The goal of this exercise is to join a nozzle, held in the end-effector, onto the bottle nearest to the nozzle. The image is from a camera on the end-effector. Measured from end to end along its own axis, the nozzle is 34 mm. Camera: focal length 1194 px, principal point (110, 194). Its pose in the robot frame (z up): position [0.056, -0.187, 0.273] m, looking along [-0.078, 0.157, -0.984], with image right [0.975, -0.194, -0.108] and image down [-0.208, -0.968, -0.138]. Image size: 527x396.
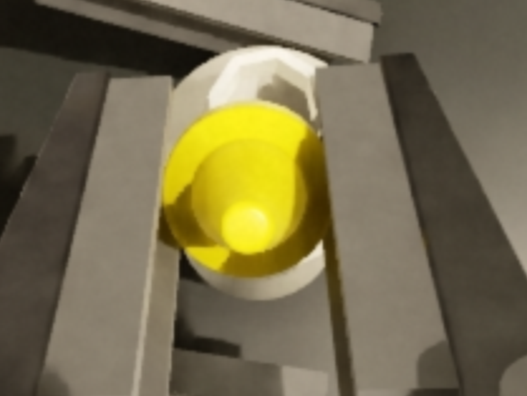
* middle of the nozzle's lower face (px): (248, 180)
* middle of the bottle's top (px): (267, 104)
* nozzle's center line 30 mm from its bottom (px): (247, 221)
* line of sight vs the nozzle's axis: 8°
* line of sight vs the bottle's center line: 12°
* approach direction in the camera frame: [0.11, 0.14, 0.98]
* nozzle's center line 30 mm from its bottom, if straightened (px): (250, 134)
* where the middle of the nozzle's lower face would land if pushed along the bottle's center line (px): (248, 185)

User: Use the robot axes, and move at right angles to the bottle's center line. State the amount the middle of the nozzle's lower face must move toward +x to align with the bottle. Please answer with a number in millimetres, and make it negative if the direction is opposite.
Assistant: 4.6

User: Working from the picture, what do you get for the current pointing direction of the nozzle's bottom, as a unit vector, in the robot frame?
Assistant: [0.07, 0.27, -0.96]

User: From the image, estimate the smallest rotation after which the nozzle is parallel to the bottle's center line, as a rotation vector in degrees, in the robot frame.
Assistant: [-16, 4, 0]

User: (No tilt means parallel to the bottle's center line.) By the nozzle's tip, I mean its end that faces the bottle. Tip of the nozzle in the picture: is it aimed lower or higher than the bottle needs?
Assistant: higher

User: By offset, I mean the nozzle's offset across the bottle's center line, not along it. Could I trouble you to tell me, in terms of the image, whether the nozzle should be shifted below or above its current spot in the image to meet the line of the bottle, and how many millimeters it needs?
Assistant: Above, 10.4 mm

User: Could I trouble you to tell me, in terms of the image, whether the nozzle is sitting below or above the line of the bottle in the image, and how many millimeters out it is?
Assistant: Below, 10.4 mm

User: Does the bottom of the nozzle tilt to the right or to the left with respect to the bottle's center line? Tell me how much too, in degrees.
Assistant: right, 1°
